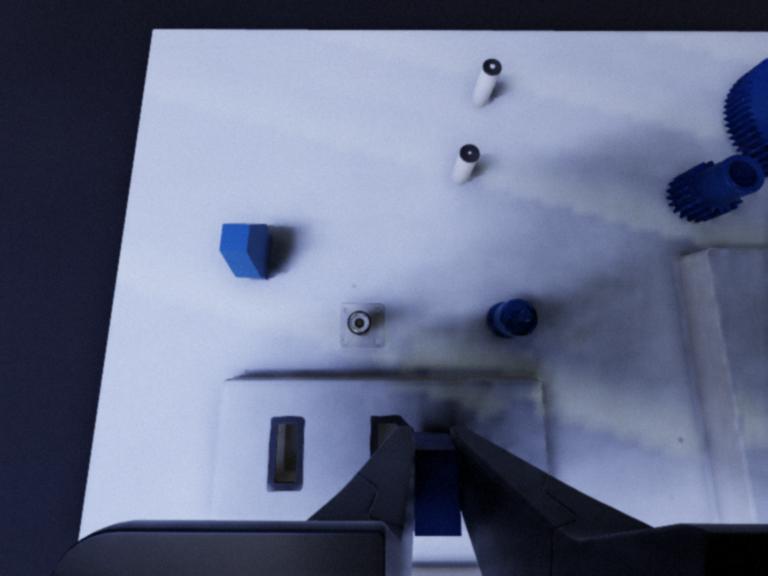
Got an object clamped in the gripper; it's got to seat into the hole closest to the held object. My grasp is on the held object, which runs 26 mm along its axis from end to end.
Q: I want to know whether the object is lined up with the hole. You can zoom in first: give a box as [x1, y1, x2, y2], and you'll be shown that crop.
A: [340, 350, 510, 520]
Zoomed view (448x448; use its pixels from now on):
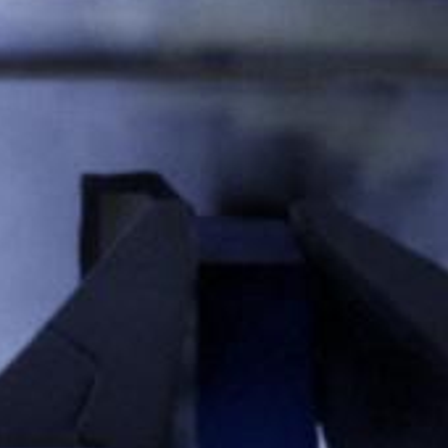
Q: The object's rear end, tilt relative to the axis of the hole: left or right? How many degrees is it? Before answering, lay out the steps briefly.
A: Leading end at x=224, y=284
20 mm back along its center line: x=246, y=349
If it were straight, that would be at x=247, y=346
The difference has a component of 1.8 px left
At about 9.28 px/mm, that's 1.8 / 9.28 = 0.2 mm
Its rear end leans asin(0.2 / 20) = 1° that way, so its leading end points right
Final answer: 1 degree left
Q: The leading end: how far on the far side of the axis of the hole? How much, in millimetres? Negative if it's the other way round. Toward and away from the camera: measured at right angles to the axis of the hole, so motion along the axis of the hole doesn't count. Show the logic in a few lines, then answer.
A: Leading end at x=224, y=284, hole at x=137, y=266
Gap along the axis ≈ 2.5 mm
Pushed straight in, it lands at x=221, y=277
Its miss has a component of 32.5 px away from the camera
Scale that way ≈ 8.03 px/mm
Offset = 32.5 / 8.03 = 4.0 mm
Final answer: 4.0
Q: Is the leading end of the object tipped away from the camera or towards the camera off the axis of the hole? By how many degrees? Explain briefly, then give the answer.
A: Leading end at x=224, y=284
20 mm back along its center line: x=246, y=349
If it were straight, that would be at x=247, y=346
The difference has a component of 2.5 px away from the camera
At about 10.12 px/mm, that's 2.5 / 10.12 = 0.2 mm
Its rear end leans asin(0.2 / 20) = 1° that way, so its leading end points towards the camera
Final answer: 1 degree towards
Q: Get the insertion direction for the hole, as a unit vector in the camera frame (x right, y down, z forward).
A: [0.00, 0.18, 0.98]
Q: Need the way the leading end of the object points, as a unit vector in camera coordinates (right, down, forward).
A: [0.00, 0.16, 0.99]
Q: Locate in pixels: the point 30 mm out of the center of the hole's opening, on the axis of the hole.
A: x=145, y=361
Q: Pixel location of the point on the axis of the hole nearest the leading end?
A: x=137, y=272
